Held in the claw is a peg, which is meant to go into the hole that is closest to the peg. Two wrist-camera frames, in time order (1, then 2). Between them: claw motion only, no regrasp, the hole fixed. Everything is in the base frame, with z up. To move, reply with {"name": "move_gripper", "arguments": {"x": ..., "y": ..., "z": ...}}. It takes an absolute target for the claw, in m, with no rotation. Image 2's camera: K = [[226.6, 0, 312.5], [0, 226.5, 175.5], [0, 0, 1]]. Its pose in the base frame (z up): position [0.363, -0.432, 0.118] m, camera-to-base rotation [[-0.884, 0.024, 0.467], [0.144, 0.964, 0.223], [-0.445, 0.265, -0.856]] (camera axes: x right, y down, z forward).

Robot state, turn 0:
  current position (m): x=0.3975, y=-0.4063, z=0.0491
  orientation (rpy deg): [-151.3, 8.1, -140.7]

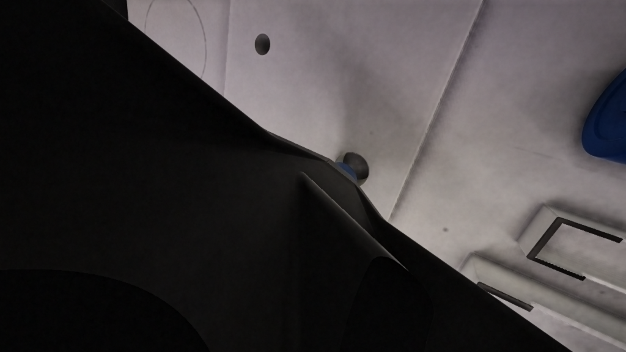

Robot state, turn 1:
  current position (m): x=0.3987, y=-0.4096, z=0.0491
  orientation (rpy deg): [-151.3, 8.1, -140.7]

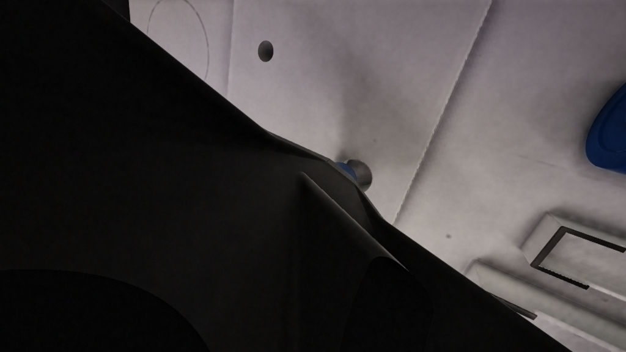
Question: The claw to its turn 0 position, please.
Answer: {"name": "move_gripper", "arguments": {"x": 0.3975, "y": -0.4063, "z": 0.0491}}
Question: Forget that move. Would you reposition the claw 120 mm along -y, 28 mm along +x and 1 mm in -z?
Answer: {"name": "move_gripper", "arguments": {"x": 0.4267, "y": -0.5296, "z": 0.0481}}
